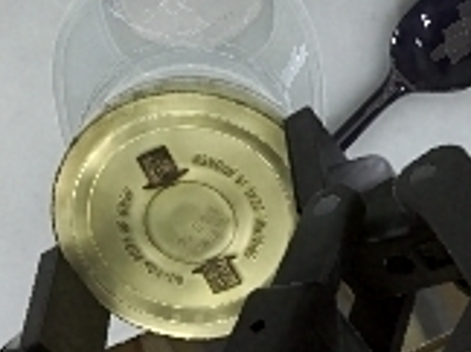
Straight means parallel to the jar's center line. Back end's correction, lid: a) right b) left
a
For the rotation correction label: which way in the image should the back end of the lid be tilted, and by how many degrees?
Right, 7°
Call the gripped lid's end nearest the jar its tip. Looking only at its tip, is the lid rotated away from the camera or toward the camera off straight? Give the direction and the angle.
Away from the camera, 6°
